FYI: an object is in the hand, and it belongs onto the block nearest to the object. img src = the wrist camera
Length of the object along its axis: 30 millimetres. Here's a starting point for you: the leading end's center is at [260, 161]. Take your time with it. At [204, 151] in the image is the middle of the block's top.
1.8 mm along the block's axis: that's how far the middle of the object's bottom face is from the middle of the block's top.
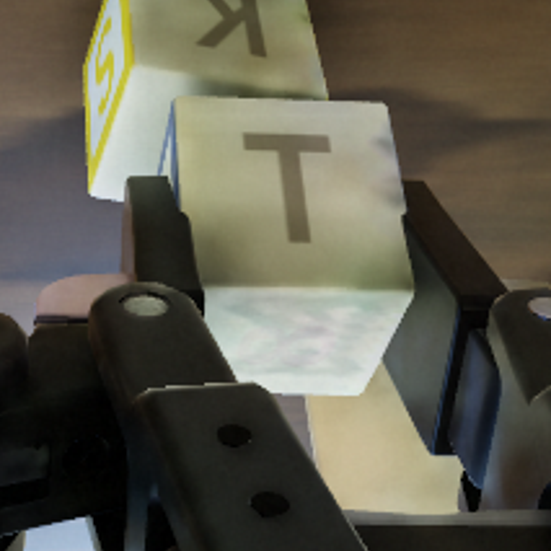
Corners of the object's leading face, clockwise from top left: [172, 90], [388, 99], [336, 221], [146, 215]
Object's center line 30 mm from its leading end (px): [280, 342]
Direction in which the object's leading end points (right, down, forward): [-0.01, -0.81, 0.58]
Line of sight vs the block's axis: 47°
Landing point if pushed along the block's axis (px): [258, 152]
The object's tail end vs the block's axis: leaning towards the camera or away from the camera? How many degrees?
Away, 6°
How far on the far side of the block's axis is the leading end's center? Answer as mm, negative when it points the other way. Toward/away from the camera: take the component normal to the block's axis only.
1.6
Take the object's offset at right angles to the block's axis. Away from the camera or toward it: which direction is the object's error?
Away from the camera.
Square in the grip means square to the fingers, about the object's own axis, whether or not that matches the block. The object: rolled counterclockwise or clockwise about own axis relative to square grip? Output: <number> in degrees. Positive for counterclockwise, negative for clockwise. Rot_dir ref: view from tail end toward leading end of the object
-1
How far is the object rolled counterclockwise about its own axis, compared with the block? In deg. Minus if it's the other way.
9
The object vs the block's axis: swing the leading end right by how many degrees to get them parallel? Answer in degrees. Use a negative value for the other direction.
-1
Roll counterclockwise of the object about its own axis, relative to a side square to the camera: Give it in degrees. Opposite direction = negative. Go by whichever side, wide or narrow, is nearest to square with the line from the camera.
-15
